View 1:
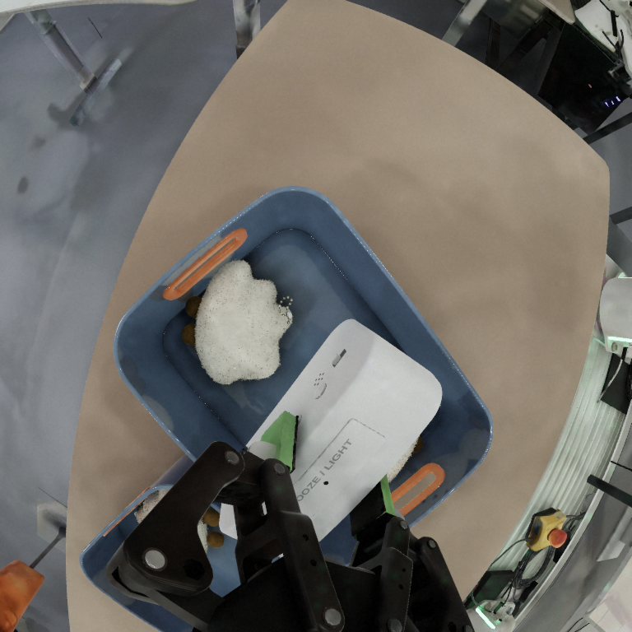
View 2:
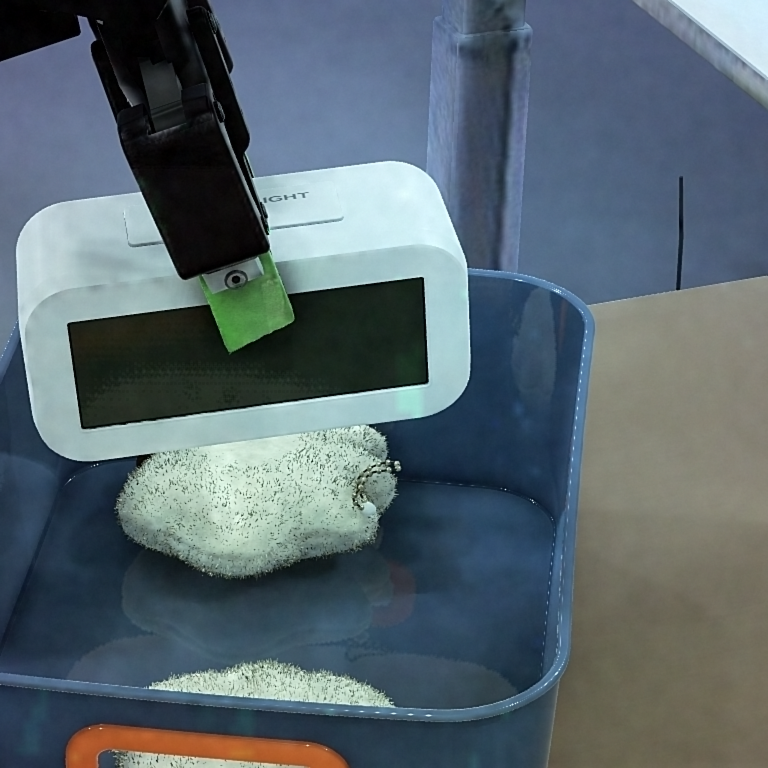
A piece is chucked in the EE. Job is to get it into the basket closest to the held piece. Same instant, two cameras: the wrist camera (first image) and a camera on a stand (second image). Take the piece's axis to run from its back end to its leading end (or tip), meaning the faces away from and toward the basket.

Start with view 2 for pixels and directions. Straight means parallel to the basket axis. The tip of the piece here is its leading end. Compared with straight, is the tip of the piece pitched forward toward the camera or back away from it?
The tip is pitched back away from the camera.
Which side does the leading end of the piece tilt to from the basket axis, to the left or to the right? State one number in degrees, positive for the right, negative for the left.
5
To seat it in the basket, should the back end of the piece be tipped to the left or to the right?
right
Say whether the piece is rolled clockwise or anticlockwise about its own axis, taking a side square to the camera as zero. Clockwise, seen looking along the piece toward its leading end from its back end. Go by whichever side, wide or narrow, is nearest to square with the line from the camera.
anticlockwise
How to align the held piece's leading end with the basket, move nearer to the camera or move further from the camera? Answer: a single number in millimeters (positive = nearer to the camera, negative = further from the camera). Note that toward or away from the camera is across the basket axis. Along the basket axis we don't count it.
3.8
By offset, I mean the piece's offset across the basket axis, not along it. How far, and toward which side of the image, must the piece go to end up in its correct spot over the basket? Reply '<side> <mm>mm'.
right 7.5mm
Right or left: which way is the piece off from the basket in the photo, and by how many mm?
Left, 7.5 mm
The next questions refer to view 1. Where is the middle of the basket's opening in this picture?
[317, 404]
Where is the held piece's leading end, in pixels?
[309, 417]
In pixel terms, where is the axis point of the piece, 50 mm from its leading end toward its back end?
[321, 459]
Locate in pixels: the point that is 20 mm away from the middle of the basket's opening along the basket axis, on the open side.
[321, 412]
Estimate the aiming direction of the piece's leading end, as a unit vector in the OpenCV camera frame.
[-0.15, -0.16, 0.98]
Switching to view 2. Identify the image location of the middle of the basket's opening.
[273, 460]
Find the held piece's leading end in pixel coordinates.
[250, 399]
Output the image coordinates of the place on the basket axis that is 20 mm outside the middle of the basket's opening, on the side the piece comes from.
[274, 406]
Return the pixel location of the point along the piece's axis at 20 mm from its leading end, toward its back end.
[246, 349]
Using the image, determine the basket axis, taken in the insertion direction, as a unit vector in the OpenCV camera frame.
[-0.03, 0.88, 0.48]
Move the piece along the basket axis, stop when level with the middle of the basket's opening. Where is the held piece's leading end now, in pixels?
[250, 454]
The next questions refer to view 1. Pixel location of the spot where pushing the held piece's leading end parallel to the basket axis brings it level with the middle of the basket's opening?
[306, 408]
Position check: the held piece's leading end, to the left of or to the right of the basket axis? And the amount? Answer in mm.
left, 8.4 mm
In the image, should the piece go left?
No
